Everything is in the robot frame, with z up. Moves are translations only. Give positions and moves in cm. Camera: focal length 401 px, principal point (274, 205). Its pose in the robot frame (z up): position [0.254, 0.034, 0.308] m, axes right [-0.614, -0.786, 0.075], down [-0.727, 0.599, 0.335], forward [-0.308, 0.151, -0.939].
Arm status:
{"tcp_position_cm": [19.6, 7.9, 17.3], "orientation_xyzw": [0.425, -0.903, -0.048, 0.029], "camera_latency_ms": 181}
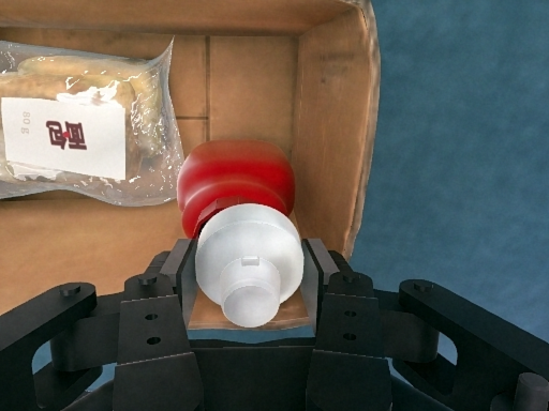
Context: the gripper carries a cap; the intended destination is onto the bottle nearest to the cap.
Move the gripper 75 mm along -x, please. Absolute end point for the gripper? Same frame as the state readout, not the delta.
[12.1, 7.9, 17.3]
